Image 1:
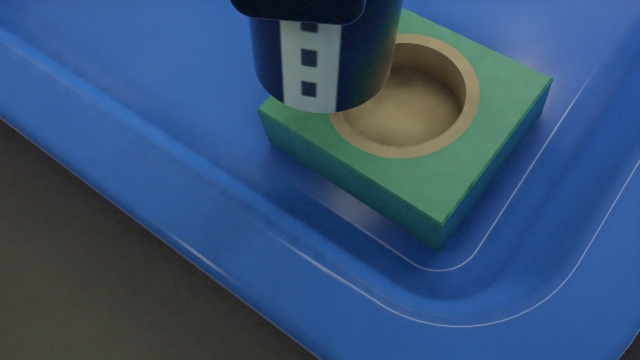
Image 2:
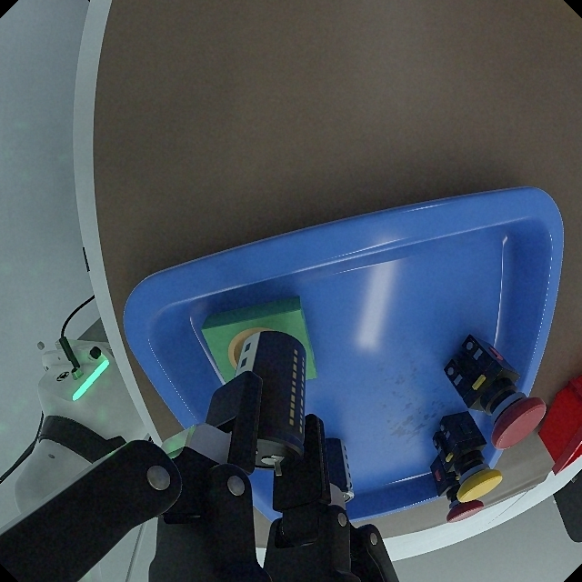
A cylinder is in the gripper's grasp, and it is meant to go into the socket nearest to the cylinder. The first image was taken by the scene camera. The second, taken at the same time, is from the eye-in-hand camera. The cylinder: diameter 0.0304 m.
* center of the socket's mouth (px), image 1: (400, 92)
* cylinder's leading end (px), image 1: (322, 60)
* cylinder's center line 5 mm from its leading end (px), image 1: (322, 45)
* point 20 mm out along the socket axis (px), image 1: (399, 37)
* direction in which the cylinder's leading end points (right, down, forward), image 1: [-0.02, 0.51, 0.86]
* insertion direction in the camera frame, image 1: [0.14, 0.47, 0.87]
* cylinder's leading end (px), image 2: (274, 353)
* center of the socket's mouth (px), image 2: (261, 356)
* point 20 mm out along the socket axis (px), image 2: (258, 380)
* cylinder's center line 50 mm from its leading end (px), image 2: (260, 451)
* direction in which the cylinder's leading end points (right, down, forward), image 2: [0.06, -0.53, 0.85]
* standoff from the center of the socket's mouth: 18.0 mm
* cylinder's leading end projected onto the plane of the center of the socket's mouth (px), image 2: (275, 333)
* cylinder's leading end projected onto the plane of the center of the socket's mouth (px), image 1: (332, 107)
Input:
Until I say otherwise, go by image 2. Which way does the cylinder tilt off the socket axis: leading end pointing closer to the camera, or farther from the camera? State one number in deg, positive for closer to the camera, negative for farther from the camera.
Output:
+9
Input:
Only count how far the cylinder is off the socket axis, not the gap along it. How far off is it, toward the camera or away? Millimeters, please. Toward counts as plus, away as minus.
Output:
+16.3 mm
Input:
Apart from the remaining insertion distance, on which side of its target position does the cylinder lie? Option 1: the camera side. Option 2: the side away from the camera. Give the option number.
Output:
1
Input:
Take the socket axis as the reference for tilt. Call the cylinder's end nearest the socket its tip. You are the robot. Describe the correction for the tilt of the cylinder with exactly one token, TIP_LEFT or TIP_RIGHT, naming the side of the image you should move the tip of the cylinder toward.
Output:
TIP_LEFT
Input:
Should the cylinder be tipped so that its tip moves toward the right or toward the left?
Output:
Its tip should move toward the left.
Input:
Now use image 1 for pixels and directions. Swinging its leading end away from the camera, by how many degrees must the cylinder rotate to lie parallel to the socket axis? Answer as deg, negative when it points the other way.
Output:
+2
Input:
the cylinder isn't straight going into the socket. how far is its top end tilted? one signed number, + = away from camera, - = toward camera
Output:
+2°
